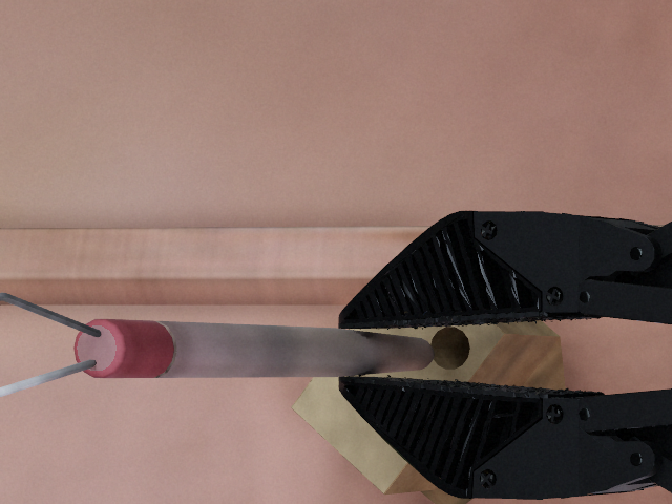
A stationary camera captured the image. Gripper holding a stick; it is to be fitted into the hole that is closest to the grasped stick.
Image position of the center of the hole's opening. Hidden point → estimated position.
[450, 348]
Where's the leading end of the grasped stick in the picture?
[423, 354]
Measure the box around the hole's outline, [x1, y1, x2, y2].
[430, 326, 469, 369]
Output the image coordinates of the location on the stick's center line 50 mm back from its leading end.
[345, 352]
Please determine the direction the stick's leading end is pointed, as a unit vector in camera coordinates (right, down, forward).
[0.43, 0.05, 0.90]
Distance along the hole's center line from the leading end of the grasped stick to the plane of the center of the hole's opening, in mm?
13.7 mm
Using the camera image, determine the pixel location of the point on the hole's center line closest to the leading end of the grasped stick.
[430, 347]
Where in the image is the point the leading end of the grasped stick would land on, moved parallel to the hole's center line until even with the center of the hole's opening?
[443, 354]
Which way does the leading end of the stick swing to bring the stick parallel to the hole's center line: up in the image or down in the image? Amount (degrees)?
0°
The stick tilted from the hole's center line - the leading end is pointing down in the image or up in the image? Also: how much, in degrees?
0°
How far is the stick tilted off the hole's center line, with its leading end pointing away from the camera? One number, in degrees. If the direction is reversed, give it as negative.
0
